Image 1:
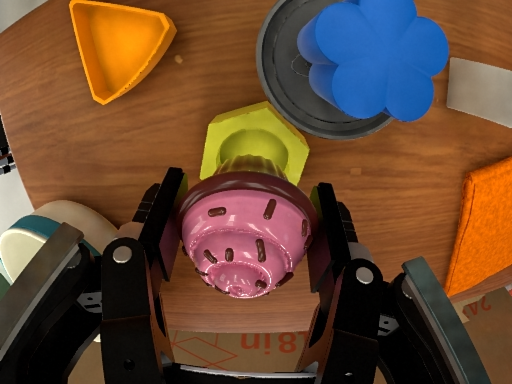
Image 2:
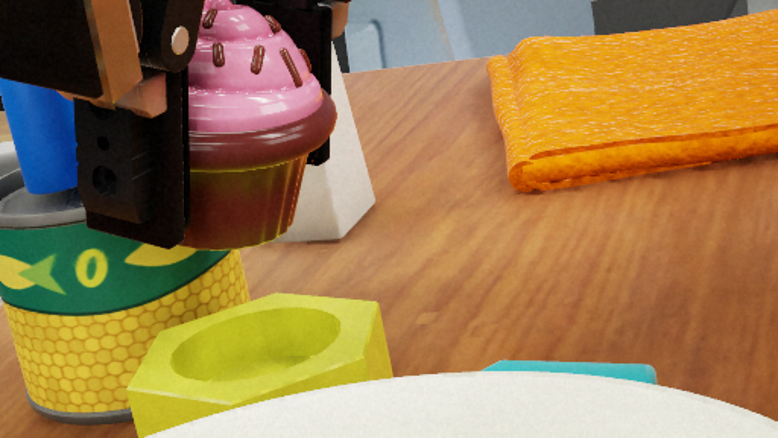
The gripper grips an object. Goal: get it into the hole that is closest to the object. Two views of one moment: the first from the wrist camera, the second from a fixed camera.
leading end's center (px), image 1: [249, 185]
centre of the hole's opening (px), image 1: [252, 164]
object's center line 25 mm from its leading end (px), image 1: [246, 229]
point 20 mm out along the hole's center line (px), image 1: [250, 180]
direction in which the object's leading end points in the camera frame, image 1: [0.03, -0.66, 0.75]
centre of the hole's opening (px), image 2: [255, 342]
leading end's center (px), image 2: [219, 222]
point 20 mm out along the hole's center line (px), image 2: [237, 262]
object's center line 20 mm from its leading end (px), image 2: [218, 138]
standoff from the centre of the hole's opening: 29.8 mm
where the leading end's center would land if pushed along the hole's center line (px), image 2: [247, 342]
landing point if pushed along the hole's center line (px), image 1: [253, 160]
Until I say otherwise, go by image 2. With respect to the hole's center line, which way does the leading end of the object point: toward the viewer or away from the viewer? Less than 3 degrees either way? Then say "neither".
away
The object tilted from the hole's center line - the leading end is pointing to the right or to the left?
left
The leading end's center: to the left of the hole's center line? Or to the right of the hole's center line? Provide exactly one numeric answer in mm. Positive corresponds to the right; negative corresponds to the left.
-1.8
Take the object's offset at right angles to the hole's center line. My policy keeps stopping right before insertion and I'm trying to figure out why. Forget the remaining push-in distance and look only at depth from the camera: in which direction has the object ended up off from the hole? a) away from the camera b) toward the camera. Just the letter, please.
a
